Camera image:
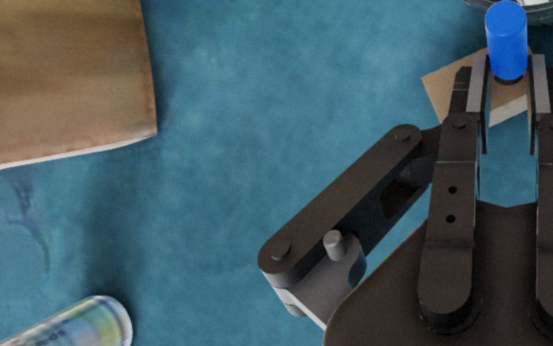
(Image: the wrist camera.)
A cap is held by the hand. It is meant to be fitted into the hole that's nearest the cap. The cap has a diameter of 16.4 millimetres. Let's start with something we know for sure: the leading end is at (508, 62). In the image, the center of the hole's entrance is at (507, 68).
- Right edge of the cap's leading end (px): (527, 60)
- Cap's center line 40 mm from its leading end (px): (505, 19)
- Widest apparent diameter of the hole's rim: 35 px
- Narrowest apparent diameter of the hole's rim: 33 px
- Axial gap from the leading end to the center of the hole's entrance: 2.69 cm
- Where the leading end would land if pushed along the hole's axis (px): (509, 79)
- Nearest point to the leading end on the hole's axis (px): (506, 50)

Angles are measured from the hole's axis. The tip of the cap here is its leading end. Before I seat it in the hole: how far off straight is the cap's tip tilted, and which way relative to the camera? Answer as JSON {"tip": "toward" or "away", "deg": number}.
{"tip": "toward", "deg": 4}

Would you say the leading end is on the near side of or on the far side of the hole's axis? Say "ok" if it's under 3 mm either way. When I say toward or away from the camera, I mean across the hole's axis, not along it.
Near side

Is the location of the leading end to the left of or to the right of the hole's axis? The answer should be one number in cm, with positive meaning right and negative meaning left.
0.06
